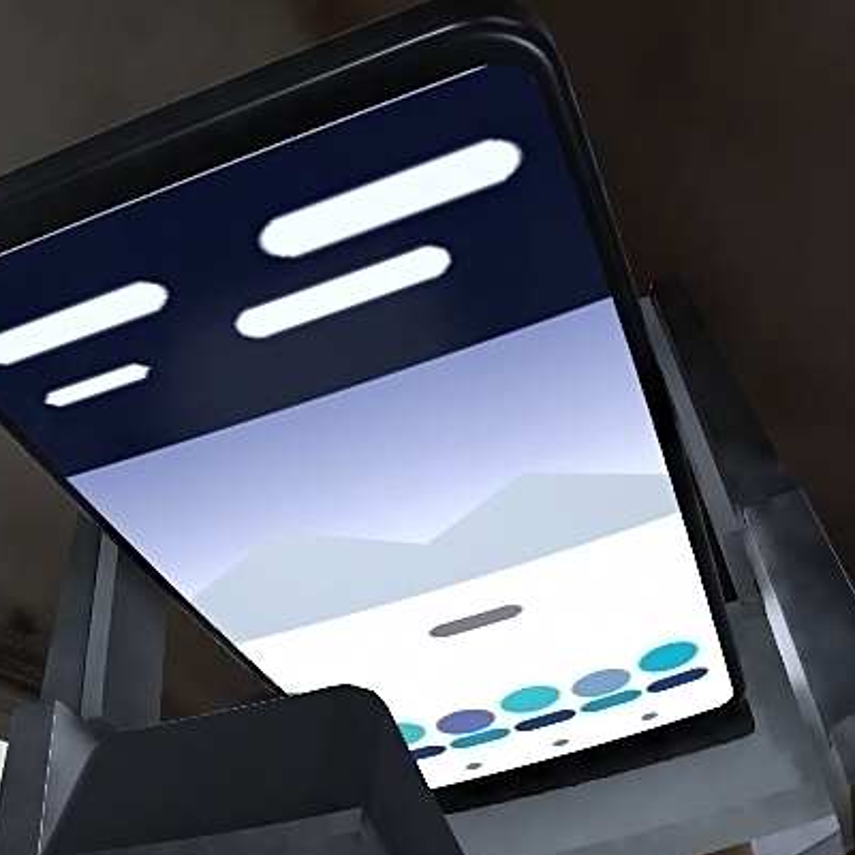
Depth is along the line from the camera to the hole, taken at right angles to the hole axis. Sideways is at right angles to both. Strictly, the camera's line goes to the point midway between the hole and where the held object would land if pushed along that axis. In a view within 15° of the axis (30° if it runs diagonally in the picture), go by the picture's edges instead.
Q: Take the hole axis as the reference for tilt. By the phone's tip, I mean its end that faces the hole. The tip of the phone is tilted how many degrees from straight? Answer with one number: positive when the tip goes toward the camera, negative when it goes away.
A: -3°

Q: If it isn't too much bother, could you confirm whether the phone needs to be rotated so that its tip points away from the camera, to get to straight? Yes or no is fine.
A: No

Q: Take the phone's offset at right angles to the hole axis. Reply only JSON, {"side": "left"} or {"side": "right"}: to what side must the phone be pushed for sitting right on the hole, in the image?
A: {"side": "left"}

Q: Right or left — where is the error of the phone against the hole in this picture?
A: Right

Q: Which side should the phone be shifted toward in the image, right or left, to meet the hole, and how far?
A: Left, 2.2 mm

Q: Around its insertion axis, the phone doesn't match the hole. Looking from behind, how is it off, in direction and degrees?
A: Counter-clockwise by 2°

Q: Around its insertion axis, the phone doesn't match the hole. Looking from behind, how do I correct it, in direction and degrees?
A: Clockwise by 2°

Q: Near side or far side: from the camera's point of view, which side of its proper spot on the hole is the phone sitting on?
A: Far side

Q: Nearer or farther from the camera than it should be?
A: farther
